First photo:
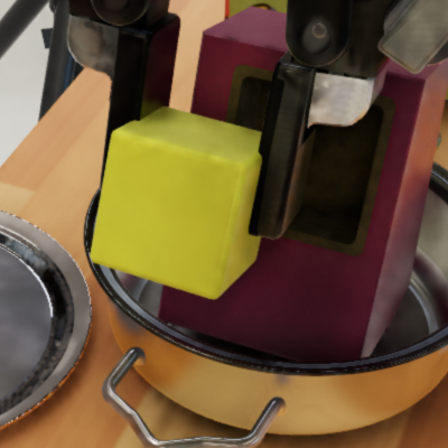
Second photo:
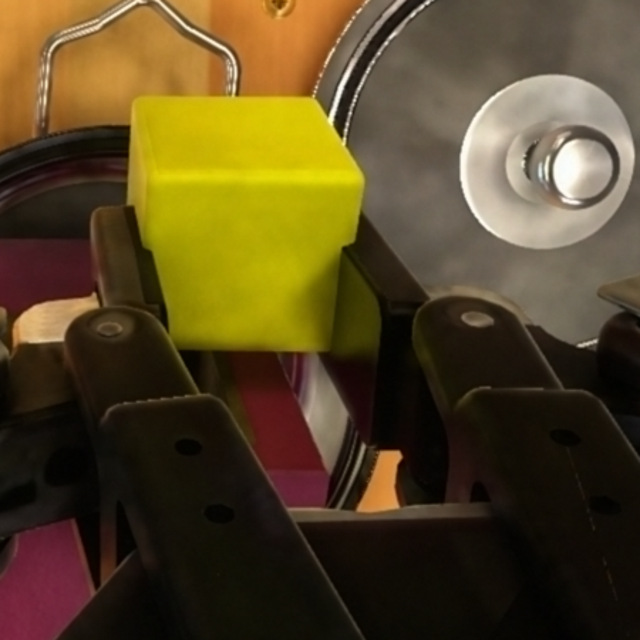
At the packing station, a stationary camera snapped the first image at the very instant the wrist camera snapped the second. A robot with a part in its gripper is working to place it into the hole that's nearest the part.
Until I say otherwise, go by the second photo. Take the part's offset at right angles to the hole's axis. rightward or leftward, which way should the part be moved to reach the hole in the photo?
leftward

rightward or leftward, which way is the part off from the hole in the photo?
rightward

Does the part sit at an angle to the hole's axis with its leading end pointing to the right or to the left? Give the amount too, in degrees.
0°

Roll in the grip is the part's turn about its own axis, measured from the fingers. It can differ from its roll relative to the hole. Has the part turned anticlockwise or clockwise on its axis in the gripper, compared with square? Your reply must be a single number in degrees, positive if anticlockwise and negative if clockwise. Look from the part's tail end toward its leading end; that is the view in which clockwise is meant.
-1

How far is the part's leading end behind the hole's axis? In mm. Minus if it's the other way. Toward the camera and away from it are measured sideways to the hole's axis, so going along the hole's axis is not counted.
9.9

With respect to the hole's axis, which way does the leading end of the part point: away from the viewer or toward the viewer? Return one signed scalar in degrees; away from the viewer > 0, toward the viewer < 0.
3

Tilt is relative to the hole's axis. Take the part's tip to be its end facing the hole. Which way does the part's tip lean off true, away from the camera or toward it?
Away
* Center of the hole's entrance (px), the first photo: [298, 161]
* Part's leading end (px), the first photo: [208, 183]
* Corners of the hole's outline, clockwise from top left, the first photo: [242, 74], [385, 107], [354, 246], [219, 210]
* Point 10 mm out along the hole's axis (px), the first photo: [286, 172]
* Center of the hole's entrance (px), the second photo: [116, 373]
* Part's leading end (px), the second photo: [222, 300]
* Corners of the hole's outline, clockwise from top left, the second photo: [13, 319], [202, 321], [239, 438], [14, 436]
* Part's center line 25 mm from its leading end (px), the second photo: [237, 156]
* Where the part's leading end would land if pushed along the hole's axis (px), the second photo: [217, 350]
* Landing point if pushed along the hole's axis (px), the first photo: [221, 172]
